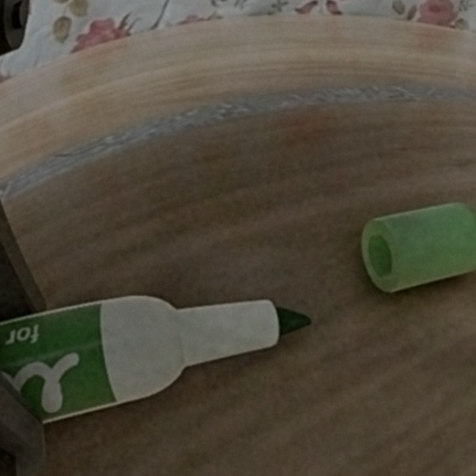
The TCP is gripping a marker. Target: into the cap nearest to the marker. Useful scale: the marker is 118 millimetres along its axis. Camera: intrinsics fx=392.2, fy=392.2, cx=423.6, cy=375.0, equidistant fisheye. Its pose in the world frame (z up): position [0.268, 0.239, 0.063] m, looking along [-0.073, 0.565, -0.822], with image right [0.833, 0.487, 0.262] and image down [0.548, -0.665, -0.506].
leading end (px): [308, 319]
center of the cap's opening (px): [379, 256]
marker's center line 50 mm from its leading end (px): [29, 373]
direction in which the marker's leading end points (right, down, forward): [0.78, -0.20, 0.60]
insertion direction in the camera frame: [0.80, -0.36, 0.48]
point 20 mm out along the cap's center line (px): [288, 281]
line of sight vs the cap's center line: 61°

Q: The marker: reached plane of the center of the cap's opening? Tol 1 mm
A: no
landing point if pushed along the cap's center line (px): [398, 289]
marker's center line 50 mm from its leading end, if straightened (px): [53, 424]

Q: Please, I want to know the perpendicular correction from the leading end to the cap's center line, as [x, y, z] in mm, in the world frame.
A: [-7.6, 3.6, 1.8]

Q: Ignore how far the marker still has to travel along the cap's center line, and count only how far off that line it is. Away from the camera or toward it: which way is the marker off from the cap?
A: toward

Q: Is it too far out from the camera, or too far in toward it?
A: Too far in toward the camera, 3.9 mm.

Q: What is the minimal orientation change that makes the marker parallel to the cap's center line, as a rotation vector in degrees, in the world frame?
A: [9, -4, 5]

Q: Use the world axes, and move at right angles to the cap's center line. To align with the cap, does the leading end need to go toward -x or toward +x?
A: -x

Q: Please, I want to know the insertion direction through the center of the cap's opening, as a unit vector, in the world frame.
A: [0.43, 0.90, -0.01]

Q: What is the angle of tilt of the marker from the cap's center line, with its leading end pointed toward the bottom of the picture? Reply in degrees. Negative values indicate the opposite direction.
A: 10

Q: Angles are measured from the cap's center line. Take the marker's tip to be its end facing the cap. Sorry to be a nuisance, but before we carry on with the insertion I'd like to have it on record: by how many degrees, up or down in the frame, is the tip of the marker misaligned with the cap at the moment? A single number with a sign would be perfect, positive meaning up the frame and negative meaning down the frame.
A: -10°

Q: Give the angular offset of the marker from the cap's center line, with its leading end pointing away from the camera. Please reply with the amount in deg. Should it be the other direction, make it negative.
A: 5

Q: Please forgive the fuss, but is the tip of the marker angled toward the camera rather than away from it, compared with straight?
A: No

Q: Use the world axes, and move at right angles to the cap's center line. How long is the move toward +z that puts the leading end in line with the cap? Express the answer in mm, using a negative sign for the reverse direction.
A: 1.8
